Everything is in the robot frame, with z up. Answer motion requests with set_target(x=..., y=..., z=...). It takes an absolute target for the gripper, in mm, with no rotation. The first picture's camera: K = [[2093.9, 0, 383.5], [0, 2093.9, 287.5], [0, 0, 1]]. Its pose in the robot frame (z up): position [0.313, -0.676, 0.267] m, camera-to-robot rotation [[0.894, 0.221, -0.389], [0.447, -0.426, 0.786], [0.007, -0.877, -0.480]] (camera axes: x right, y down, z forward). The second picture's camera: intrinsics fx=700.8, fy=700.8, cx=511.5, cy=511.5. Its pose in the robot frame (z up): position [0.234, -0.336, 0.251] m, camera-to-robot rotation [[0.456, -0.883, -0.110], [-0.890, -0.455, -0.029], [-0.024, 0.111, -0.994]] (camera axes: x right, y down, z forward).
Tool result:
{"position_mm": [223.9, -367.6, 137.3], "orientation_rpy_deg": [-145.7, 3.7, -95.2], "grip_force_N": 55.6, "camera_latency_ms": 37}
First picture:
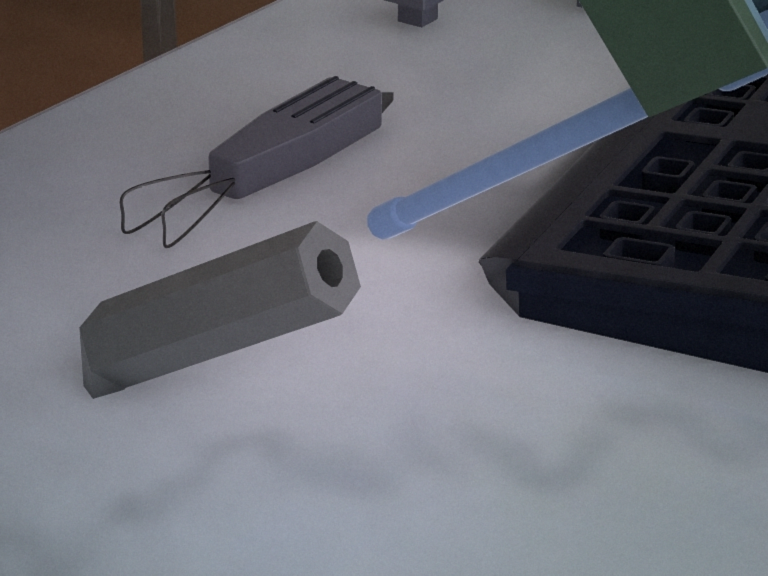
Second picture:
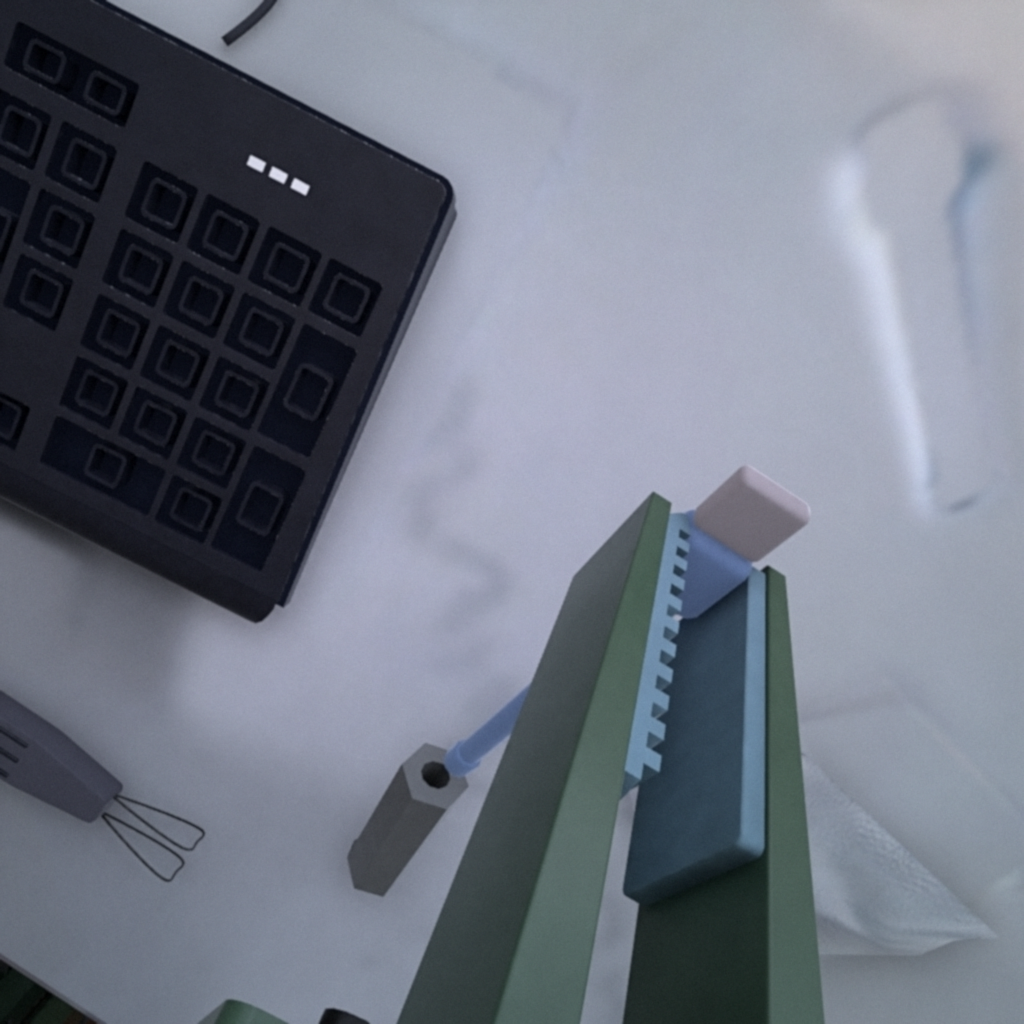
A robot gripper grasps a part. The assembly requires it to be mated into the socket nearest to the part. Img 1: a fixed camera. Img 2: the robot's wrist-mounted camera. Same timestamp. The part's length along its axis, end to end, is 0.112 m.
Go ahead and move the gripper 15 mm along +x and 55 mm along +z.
set_target(x=238.9, y=-367.6, z=192.3)

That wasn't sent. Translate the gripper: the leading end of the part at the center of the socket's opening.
set_target(x=212.2, y=-365.7, z=124.3)
